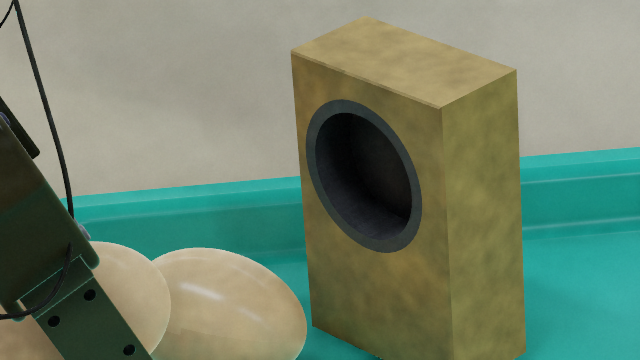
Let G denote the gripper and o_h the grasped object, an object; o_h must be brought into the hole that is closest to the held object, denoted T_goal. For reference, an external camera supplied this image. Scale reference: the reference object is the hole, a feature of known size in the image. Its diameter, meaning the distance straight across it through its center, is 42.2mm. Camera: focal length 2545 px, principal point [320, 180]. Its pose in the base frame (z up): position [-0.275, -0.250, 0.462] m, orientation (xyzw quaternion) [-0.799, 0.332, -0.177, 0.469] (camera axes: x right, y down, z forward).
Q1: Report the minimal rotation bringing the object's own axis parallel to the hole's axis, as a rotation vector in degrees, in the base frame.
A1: [0, 4, 20]
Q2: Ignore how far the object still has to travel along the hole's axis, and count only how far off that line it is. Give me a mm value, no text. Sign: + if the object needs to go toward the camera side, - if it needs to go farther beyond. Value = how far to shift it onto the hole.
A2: 8.6
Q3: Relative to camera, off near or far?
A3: Far
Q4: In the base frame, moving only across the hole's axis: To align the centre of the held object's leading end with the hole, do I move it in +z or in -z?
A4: +z
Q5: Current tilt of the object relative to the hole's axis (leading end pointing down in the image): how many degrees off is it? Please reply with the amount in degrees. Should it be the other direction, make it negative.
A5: 9
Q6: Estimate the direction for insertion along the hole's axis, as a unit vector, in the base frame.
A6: [1.00, 0.00, 0.00]
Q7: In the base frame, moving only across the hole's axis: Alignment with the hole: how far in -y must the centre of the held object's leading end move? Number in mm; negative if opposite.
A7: 5.1
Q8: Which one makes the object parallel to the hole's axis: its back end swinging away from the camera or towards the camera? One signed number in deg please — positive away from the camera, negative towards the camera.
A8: -19
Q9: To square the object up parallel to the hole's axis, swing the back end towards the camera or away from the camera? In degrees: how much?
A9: Towards, 19 deg
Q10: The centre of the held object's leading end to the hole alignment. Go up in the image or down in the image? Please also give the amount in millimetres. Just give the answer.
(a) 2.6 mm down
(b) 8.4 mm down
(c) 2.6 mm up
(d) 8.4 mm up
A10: c
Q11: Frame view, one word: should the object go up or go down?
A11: up
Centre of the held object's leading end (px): [166, 287]
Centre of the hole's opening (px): [362, 176]
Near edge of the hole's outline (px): [400, 157]
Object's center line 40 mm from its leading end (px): [38, 329]
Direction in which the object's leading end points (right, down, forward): [0.91, -0.29, 0.30]
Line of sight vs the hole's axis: 53 deg
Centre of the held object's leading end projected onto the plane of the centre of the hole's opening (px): [351, 191]
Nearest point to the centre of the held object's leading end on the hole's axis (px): [176, 272]
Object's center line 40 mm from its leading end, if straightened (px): [60, 342]
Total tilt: 21 deg
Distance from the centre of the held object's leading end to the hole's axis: 9.0 mm
